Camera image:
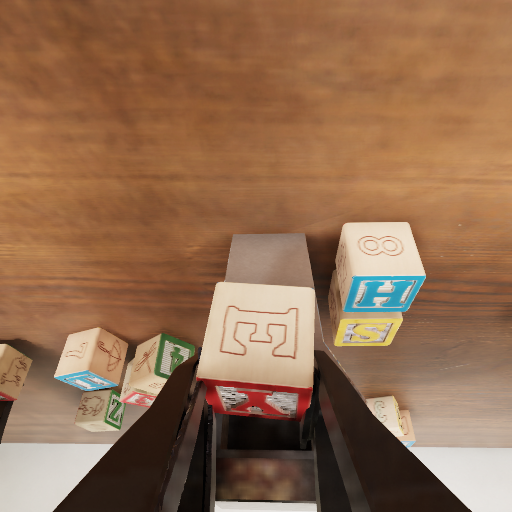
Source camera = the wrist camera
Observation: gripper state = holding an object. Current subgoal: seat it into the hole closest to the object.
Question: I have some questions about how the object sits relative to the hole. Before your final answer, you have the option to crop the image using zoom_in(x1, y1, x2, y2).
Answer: zoom_in(140, 282, 370, 512)
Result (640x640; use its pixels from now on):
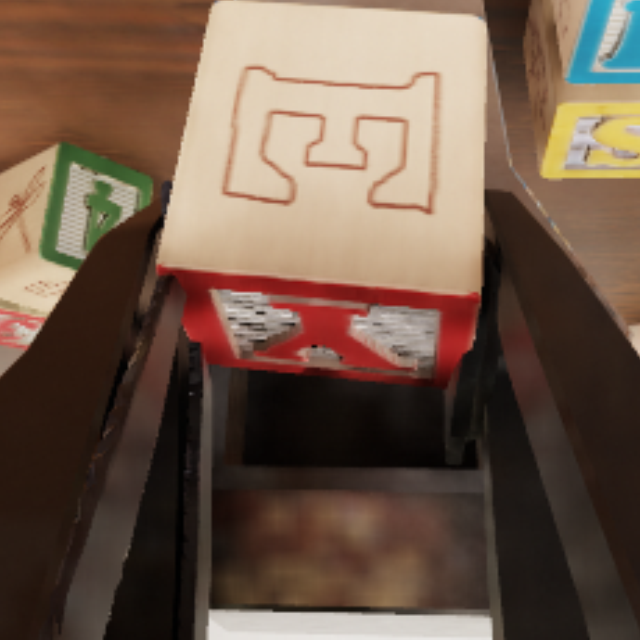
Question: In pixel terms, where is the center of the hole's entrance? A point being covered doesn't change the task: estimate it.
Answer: [356, 329]
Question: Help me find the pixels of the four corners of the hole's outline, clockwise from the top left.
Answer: [242, 210], [473, 211], [490, 469], [223, 465]
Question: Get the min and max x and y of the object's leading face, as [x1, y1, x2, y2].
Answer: [200, 127, 471, 392]
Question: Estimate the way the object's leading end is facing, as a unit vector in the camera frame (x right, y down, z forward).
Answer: [0.06, 0.62, 0.78]
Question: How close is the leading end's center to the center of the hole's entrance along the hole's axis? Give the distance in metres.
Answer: 0.0100 m
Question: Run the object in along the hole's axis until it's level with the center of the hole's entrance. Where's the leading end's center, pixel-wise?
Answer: [346, 277]
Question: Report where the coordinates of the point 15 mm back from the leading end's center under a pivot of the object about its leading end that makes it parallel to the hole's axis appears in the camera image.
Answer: [339, 195]
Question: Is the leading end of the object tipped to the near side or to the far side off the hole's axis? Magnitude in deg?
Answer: 0°
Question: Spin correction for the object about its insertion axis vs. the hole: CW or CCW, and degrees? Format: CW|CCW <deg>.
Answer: CCW 5
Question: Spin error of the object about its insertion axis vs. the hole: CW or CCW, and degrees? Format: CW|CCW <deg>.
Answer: CW 5
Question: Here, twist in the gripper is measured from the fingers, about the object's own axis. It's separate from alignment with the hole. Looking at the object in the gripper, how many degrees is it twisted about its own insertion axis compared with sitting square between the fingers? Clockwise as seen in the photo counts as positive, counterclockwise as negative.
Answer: 5°
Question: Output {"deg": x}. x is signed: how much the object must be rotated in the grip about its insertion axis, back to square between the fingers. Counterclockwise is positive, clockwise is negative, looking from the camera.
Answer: {"deg": 5}
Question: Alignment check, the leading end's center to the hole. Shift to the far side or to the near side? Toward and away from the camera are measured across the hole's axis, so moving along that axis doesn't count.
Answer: Near side
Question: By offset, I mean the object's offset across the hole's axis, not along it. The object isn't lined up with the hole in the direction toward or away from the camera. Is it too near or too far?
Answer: Too far
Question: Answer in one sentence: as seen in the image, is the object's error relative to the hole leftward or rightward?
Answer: Its error is leftward.
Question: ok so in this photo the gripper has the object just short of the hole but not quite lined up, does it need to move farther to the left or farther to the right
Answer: farther to the right
